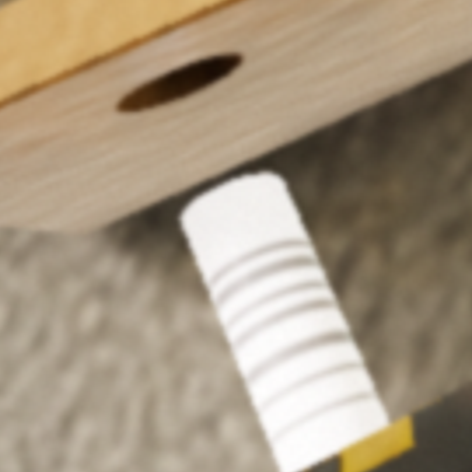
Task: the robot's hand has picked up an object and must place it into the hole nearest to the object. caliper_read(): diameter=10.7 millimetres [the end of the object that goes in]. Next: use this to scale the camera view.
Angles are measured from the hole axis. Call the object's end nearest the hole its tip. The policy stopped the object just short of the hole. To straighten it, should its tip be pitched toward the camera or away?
Its tip should be pitched toward the camera.

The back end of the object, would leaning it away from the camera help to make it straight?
Yes

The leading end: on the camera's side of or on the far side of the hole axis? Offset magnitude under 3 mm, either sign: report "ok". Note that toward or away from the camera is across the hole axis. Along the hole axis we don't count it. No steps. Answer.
ok
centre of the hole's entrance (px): (180, 83)
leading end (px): (232, 202)
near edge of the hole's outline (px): (174, 69)
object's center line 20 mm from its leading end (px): (309, 383)
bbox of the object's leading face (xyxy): [181, 173, 282, 229]
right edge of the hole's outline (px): (244, 57)
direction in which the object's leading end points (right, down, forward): [-0.42, -0.84, 0.35]
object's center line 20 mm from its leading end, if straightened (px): (313, 387)
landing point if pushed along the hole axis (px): (181, 84)
